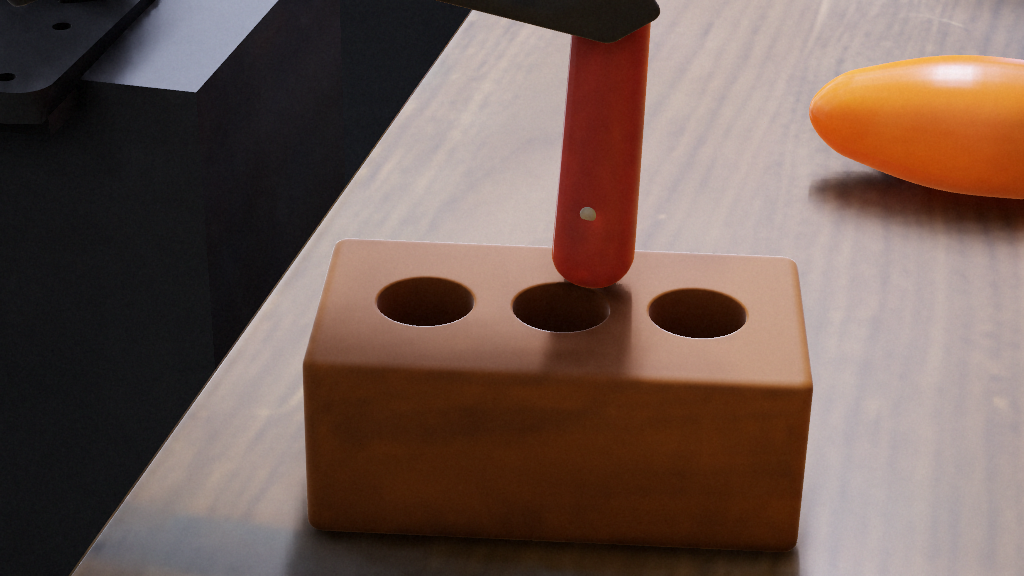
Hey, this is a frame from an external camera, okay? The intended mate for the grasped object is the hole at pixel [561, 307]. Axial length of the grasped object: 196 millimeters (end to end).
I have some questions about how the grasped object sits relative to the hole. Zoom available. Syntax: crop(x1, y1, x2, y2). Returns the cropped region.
crop(330, 50, 780, 500)
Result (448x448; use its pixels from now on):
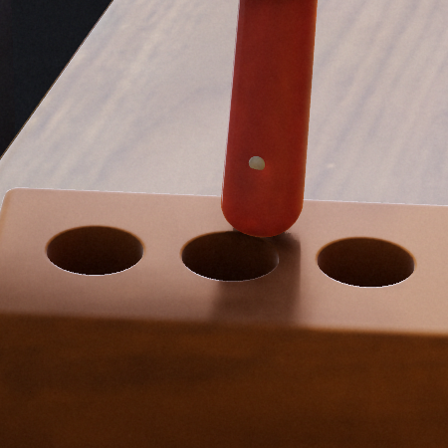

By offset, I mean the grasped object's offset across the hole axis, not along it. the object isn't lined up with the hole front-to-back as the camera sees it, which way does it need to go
forward, toward the camera

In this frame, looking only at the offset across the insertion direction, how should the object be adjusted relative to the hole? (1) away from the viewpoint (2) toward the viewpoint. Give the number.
2

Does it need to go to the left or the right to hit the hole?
left

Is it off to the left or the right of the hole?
right

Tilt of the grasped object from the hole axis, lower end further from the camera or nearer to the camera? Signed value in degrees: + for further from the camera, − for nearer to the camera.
+1

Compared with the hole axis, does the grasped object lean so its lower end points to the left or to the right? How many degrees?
1° left

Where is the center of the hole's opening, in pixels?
x=230, y=256

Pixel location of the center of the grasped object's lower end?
x=260, y=228

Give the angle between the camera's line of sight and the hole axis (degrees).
60

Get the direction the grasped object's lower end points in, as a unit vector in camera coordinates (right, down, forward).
[-0.03, 0.86, 0.51]

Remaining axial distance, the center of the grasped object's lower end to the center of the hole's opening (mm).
2 mm

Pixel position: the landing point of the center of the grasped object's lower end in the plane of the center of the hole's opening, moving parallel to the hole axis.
x=259, y=235
